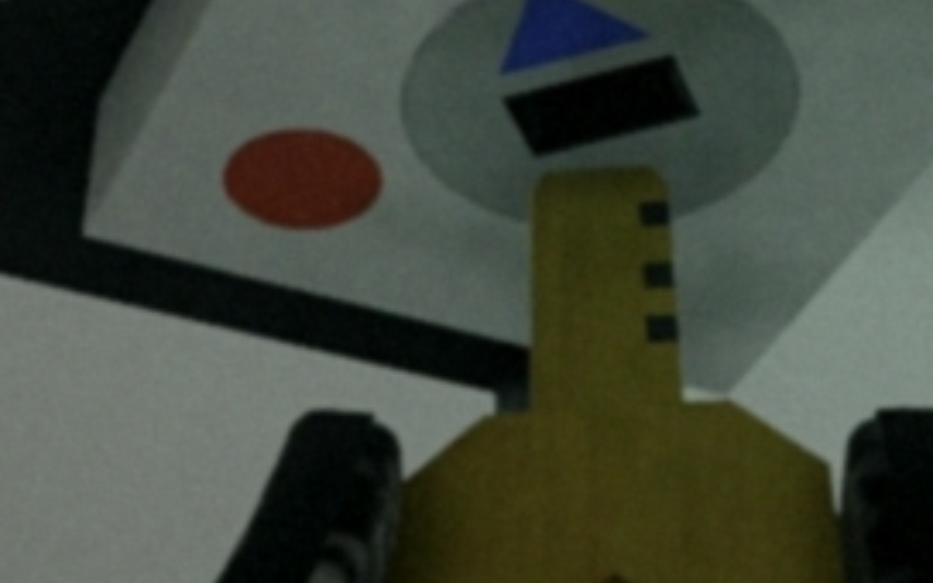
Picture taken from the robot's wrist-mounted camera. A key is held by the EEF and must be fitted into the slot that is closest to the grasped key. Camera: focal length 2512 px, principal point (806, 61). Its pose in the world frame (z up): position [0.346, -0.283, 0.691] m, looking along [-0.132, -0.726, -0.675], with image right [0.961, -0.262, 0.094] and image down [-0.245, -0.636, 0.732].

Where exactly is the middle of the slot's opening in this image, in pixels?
(601, 107)
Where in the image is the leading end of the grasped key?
(598, 176)
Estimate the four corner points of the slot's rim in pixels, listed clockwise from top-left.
(512, 101), (666, 61), (690, 112), (539, 150)
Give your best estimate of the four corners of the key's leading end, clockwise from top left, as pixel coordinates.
(535, 164), (659, 157), (660, 187), (537, 194)
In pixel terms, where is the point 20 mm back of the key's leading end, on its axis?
(607, 382)
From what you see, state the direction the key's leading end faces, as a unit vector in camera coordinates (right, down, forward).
[-0.09, -0.66, 0.75]
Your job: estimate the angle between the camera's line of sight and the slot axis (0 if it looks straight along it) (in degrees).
48
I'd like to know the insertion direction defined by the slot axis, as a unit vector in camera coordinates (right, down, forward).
[-0.09, -0.73, 0.67]
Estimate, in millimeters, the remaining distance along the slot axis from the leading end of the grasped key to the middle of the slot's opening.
7 mm
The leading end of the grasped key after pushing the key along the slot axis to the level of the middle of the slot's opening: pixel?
(594, 101)
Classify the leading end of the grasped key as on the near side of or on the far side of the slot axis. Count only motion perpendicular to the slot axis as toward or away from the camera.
near side
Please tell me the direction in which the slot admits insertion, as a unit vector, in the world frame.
[0.00, 0.00, -1.00]
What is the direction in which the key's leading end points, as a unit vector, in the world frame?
[-0.02, -0.10, -0.99]
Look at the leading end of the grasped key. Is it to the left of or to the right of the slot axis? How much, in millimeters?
1 mm left
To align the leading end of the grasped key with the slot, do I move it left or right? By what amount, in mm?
1 mm right
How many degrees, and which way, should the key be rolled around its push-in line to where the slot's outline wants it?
16° counterclockwise.
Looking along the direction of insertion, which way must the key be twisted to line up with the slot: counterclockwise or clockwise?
counterclockwise
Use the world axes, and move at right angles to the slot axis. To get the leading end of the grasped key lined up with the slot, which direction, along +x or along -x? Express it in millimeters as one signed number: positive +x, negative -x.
0
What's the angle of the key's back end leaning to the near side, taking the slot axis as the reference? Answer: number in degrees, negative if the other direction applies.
+6
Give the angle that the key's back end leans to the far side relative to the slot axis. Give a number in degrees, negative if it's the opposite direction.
-6
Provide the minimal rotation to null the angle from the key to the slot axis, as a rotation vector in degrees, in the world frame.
[6, -1, 0]
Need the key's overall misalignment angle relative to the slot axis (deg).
6
